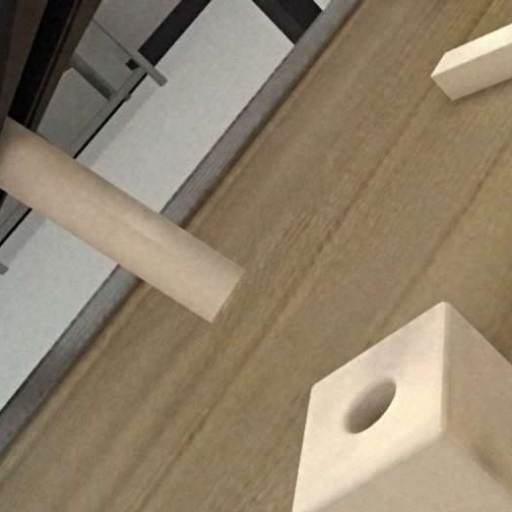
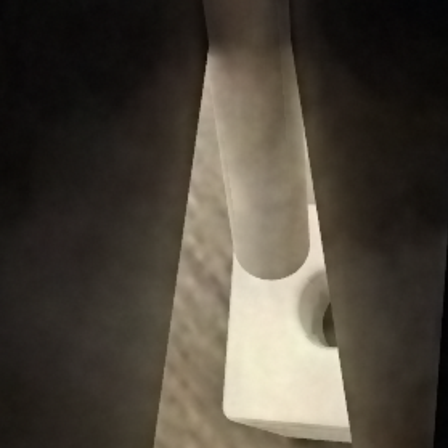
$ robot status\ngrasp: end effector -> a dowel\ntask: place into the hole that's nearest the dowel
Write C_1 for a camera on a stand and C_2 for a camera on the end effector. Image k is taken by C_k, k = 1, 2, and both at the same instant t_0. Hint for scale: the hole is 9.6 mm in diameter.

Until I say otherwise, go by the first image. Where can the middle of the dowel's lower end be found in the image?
x=231, y=298
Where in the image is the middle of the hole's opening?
x=367, y=403
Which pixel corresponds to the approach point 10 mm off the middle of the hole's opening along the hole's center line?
x=322, y=363
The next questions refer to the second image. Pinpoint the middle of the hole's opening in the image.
x=330, y=307
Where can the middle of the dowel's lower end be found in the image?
x=271, y=246
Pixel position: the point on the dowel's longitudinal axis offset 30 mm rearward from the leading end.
x=254, y=74
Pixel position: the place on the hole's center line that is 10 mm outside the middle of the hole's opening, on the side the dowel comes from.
x=311, y=292
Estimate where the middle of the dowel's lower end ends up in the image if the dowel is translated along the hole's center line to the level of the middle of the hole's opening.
x=329, y=292
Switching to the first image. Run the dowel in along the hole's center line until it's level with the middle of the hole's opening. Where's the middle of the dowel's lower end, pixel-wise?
x=358, y=410
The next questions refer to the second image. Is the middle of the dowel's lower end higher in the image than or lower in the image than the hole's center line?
Higher
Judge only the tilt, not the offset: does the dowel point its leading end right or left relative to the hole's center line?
Left
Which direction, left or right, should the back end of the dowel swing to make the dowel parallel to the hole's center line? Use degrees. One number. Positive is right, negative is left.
-14
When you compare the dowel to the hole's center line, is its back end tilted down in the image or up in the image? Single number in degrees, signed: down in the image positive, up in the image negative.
-18
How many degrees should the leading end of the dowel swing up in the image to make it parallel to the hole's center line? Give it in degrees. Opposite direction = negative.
+18
